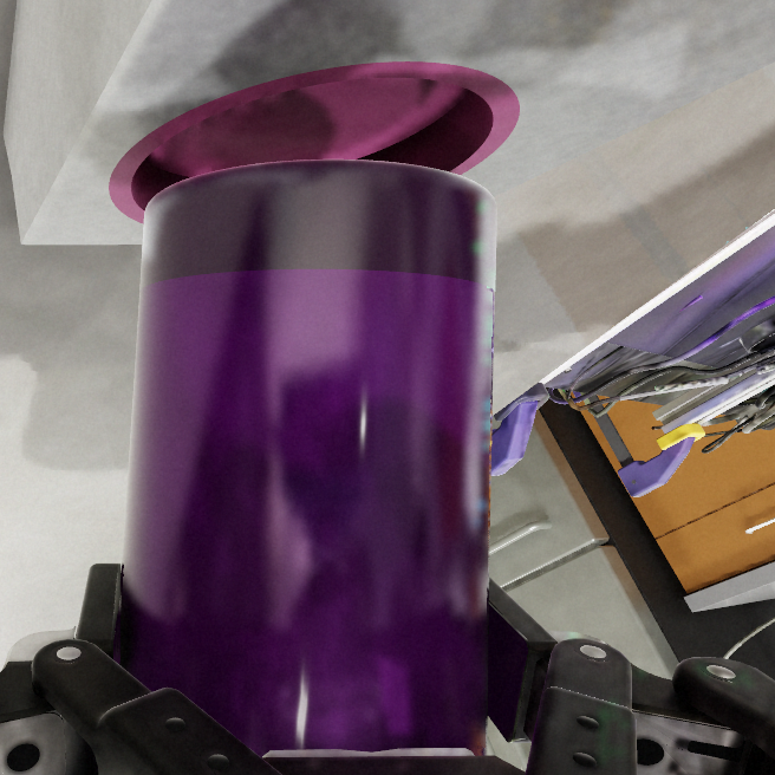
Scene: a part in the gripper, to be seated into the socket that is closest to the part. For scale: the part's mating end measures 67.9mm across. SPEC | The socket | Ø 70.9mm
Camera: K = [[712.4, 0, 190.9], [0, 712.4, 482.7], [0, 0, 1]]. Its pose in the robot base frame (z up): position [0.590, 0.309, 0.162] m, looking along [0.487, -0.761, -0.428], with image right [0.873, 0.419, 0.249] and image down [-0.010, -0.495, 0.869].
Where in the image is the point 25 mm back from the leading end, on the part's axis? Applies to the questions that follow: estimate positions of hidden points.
(308, 338)
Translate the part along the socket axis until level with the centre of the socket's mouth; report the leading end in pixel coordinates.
(309, 162)
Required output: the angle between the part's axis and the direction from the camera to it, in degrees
76
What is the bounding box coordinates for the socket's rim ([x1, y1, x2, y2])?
[131, 78, 493, 229]
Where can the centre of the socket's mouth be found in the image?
(304, 171)
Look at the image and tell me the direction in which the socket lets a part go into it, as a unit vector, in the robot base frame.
[-0.12, 0.47, -0.87]
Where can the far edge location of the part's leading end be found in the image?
(319, 244)
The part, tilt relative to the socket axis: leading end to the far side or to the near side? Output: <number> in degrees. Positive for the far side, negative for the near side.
-3
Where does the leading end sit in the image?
(314, 209)
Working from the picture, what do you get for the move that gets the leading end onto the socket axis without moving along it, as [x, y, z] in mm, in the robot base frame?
[2.0, -3.3, -2.1]
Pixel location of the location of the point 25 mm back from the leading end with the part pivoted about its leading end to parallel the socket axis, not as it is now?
(329, 336)
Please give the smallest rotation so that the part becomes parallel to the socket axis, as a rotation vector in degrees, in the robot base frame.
[-8, 4, 3]
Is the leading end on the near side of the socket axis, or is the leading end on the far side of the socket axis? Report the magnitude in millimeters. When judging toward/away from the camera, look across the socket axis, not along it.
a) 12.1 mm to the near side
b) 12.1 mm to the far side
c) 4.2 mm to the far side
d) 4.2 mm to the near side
d
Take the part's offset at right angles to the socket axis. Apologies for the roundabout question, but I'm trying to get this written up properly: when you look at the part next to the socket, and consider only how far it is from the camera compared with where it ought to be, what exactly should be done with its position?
Move it farther from the camera
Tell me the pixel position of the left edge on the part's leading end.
(151, 213)
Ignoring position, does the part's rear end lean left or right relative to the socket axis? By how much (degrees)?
9 deg left
